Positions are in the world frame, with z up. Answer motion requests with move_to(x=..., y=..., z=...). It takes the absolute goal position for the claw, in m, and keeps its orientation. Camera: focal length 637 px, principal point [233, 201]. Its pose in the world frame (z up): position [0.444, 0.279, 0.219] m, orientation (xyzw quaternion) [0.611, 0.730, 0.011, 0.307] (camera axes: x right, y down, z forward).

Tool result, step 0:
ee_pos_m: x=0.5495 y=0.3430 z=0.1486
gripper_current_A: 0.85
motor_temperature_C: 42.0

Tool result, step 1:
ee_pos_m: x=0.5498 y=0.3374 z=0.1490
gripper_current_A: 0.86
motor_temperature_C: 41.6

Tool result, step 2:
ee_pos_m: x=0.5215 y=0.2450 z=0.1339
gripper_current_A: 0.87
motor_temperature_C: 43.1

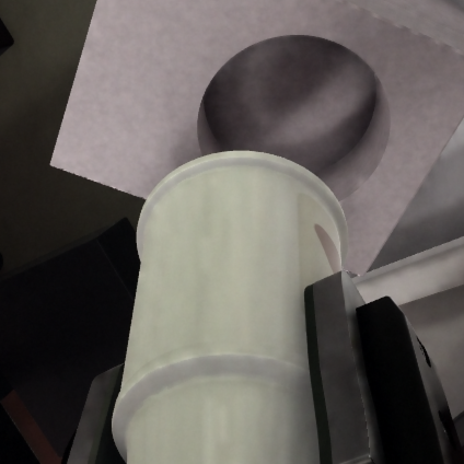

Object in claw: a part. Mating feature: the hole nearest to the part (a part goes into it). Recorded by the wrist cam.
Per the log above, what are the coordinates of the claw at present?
x=0.5215 y=0.2450 z=0.1339
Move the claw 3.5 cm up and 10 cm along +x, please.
move_to(x=0.6215, y=0.2450, z=0.1689)
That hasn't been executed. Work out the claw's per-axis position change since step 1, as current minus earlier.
x=-0.0283 y=-0.0924 z=-0.0151
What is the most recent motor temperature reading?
43.1 C
